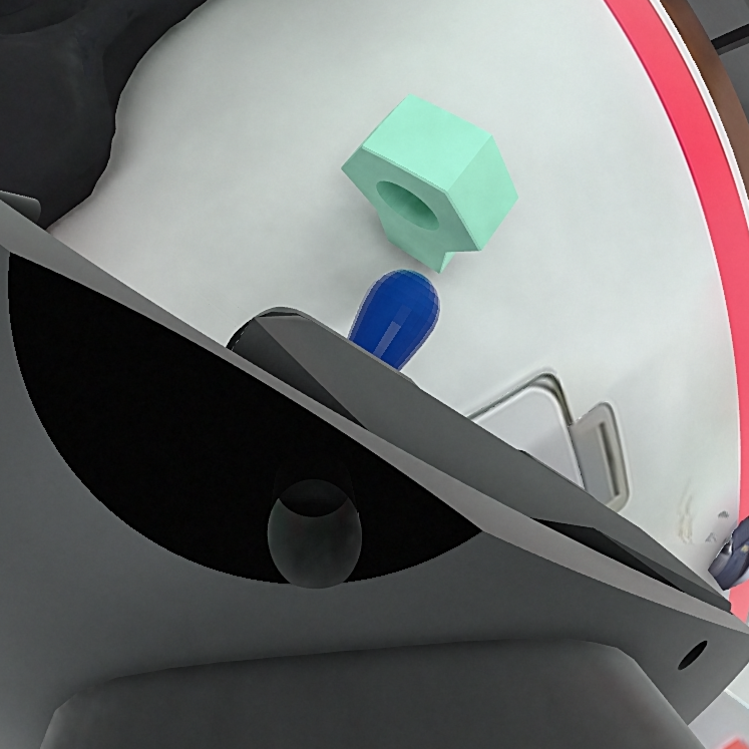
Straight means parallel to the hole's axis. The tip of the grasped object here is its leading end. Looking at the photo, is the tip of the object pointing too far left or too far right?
It's pointing too far left.

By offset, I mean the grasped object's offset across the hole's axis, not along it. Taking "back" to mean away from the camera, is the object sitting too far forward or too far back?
too far forward

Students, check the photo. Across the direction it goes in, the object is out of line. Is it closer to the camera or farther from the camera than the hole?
Closer

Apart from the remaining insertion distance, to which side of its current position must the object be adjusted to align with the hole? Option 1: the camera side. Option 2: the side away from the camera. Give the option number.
2

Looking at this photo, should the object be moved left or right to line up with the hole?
It should be moved left.

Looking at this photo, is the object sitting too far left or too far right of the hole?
It's sitting too far right.

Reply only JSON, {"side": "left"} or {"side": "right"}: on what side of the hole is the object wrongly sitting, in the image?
{"side": "right"}
